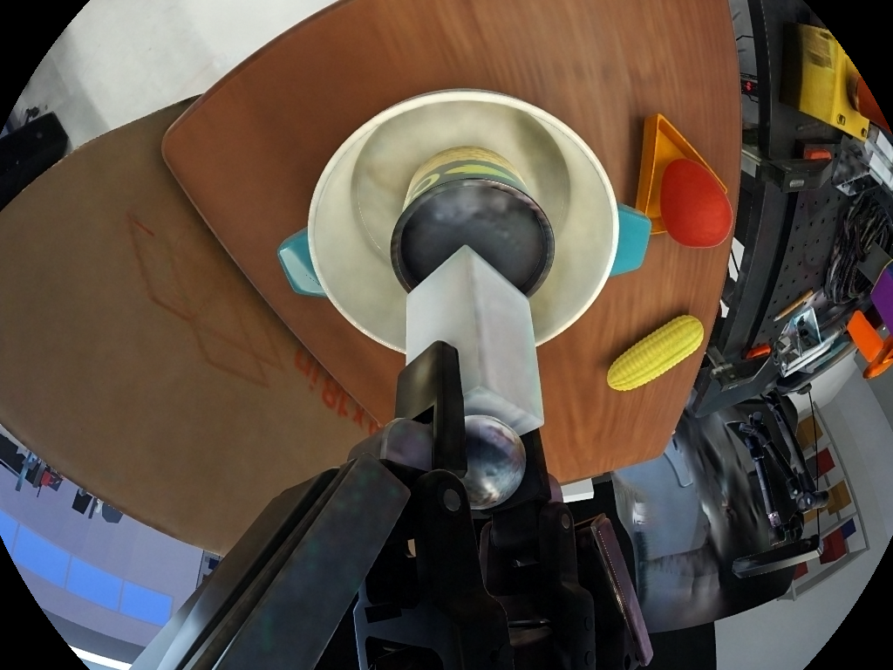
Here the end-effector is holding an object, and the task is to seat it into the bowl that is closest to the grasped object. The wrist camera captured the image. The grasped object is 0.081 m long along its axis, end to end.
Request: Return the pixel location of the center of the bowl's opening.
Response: (465, 259)
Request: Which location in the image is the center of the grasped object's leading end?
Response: (468, 296)
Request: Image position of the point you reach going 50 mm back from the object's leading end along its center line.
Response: (474, 406)
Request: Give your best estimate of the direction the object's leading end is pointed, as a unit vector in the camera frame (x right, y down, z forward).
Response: [0.01, -0.72, 0.69]
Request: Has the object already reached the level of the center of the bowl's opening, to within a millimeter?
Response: no
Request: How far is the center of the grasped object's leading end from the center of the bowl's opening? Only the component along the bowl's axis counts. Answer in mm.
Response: 6.9 mm
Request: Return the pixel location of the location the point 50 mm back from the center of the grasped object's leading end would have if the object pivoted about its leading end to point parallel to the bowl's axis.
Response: (474, 405)
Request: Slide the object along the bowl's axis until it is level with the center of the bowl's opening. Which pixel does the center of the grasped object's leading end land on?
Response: (467, 285)
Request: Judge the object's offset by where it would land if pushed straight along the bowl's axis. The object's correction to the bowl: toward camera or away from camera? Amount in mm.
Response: Toward camera, 13.0 mm.
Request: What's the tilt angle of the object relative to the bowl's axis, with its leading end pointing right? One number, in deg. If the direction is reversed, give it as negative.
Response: 0
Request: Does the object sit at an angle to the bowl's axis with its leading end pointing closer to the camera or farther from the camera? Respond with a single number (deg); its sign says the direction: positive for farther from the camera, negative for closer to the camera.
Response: -1
